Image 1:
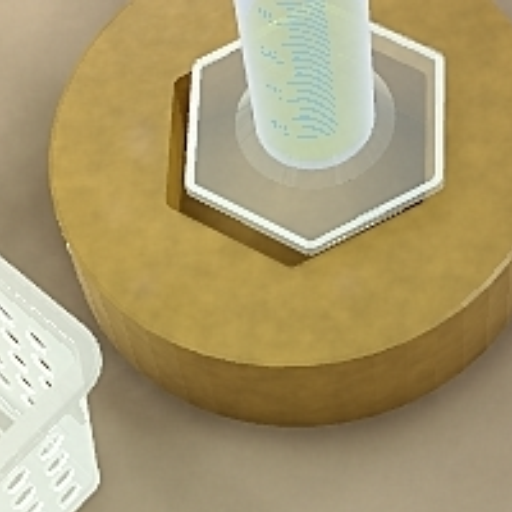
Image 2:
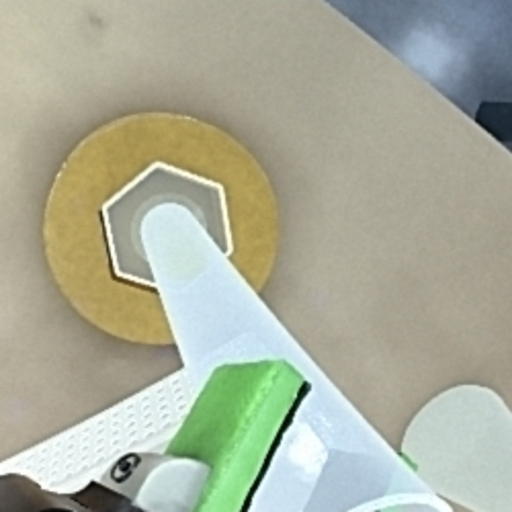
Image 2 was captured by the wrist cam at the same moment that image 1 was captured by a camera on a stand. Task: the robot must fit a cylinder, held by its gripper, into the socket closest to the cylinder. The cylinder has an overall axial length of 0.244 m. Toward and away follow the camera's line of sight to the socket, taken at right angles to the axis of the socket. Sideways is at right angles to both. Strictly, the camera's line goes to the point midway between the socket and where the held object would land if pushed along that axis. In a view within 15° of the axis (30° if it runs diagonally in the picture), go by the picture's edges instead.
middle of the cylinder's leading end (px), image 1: (315, 128)
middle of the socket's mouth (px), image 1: (296, 139)
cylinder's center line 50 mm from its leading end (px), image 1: (302, 13)
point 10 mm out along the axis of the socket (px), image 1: (294, 117)
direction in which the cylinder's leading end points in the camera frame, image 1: [0.14, 0.36, 0.92]
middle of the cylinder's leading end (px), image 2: (168, 229)
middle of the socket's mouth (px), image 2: (164, 235)
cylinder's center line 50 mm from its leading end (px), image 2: (181, 255)
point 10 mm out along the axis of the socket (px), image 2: (166, 240)
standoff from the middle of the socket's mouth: 4.7 mm
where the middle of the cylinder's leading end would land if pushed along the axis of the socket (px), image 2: (167, 227)
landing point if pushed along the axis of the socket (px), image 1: (316, 137)
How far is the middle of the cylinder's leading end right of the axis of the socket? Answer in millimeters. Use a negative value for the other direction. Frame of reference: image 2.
3.7
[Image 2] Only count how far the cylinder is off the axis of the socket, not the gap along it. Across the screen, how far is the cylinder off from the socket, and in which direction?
3.7 mm to the right
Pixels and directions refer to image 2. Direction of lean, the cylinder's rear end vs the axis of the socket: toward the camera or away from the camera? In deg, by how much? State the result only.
away, 1°
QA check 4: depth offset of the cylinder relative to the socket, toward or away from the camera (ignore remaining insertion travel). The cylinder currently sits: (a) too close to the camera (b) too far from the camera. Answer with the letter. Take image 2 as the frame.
a
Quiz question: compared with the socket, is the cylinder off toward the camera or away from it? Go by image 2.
Toward it
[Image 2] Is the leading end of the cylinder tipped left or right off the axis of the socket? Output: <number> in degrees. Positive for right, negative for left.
0
